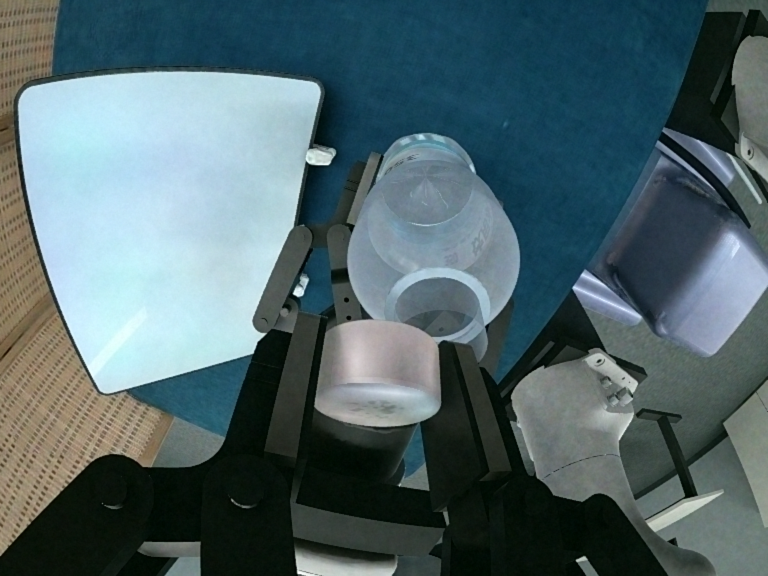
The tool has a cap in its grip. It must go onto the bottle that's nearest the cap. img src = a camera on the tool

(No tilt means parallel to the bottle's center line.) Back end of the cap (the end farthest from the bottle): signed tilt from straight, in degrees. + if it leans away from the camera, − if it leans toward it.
14.6°

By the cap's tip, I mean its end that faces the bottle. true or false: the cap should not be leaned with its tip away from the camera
false

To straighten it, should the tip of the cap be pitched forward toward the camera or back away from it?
The tip should be pitched back away from the camera.

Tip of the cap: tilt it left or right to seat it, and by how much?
Right by 2.2°

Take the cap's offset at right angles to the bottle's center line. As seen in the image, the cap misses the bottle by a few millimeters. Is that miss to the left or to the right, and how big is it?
To the left, 15.5 mm

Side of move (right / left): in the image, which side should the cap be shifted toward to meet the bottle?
Right

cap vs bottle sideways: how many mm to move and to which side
15.5 mm, right

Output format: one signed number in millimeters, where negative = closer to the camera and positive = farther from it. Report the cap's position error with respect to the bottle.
-0.9

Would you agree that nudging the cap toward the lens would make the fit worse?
Yes
